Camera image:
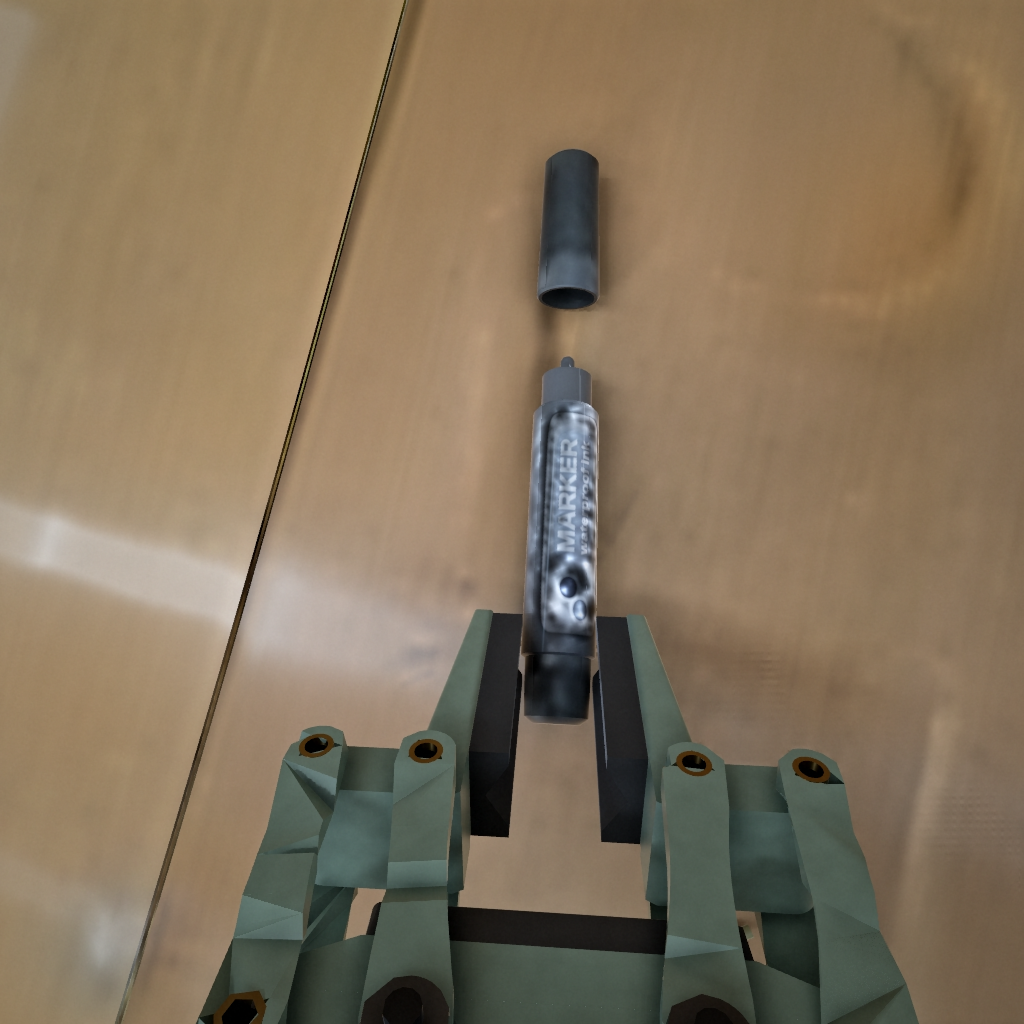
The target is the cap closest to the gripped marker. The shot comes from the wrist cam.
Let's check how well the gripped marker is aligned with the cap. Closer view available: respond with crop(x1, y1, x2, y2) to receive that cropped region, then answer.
crop(340, 200, 700, 560)
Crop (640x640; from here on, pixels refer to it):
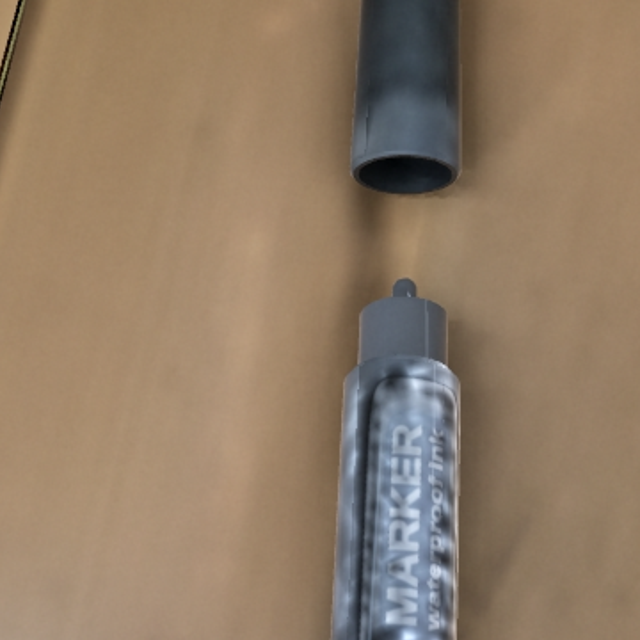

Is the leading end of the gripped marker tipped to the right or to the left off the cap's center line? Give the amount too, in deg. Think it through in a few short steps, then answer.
Leading end at (405, 279)
50 mm back along its center line: (395, 562)
If it were straight, that would be at (396, 575)
The difference has a component of 0.8 px to the left
At about 6.24 px/mm, that's 0.8 / 6.24 = 0.1 mm
Its tail end leans asin(0.1 / 50) = 0° that way
Final answer: 0°

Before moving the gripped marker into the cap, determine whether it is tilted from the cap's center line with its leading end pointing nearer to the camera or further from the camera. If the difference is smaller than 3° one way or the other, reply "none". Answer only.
Further

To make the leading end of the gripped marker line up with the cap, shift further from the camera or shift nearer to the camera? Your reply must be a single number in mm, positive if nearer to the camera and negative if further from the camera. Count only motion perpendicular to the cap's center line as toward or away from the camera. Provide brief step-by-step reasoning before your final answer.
Leading end at (405, 279), cap at (405, 175)
Gap along the axis ≈ 19.2 mm
Pushed straight in, it lands at (408, 168)
Its miss has a component of 6.7 px nearer to the camera
Scale that way ≈ 2.24 px/mm
Offset = 6.7 / 2.24 = 3.0 mm
Final answer: -3.0

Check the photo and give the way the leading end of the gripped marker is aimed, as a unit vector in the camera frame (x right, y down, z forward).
[0.05, -0.95, 0.31]

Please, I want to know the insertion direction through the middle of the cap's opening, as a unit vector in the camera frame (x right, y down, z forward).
[0.04, -1.00, 0.08]

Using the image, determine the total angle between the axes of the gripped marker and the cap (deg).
14°
